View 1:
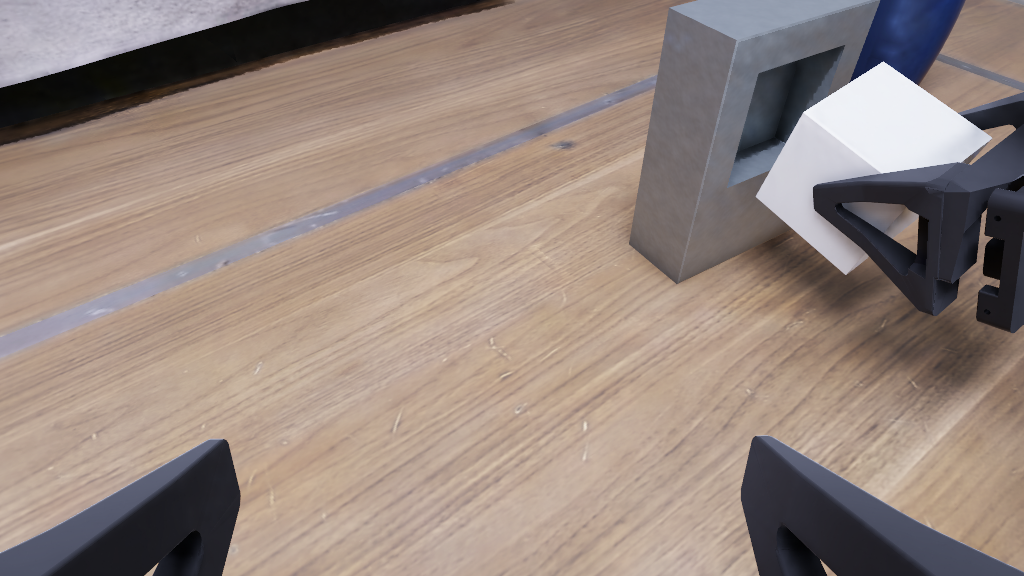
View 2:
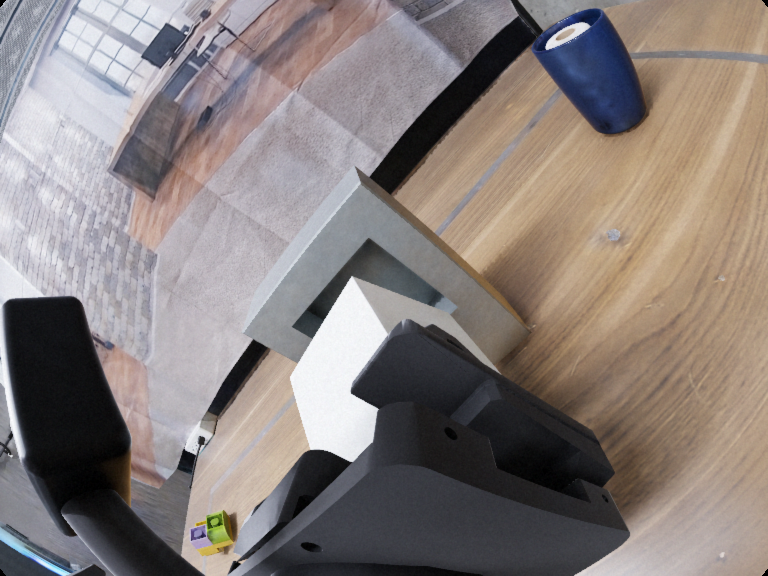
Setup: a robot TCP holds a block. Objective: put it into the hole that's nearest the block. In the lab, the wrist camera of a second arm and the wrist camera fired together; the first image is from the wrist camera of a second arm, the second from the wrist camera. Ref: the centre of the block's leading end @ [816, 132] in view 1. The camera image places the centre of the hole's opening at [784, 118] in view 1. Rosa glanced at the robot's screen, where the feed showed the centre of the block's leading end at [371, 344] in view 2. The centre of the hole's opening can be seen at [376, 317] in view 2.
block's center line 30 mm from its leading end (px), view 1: [860, 167]
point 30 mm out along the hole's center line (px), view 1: [828, 141]
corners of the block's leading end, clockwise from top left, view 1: [803, 111], [883, 61], [826, 148], [755, 196]
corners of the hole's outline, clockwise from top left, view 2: [368, 237], [458, 306], [382, 376], [291, 326]
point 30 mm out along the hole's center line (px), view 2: [383, 351]
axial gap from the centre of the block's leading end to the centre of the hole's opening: 24 mm
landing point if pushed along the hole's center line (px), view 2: [367, 318]
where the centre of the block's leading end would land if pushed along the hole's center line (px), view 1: [782, 113]
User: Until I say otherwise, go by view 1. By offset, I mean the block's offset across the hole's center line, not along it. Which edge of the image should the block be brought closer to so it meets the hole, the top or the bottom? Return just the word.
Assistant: bottom
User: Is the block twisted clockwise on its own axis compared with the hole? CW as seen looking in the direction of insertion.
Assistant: no
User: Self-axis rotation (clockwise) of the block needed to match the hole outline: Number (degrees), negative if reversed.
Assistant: 7.8
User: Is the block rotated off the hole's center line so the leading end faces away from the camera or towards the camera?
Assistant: towards
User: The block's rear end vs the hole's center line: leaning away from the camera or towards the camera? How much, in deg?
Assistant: away, 12.4 degrees
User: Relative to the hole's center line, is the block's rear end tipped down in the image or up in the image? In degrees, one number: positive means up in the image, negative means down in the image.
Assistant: -8.9
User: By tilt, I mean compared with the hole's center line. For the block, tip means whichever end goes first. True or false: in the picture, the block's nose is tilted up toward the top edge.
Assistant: True
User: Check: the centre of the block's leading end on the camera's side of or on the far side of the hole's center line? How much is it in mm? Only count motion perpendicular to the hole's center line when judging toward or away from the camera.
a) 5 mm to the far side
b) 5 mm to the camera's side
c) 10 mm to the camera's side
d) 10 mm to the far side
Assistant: b
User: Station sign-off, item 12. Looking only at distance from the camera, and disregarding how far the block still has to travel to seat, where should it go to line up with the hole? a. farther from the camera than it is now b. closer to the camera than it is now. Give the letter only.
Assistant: a
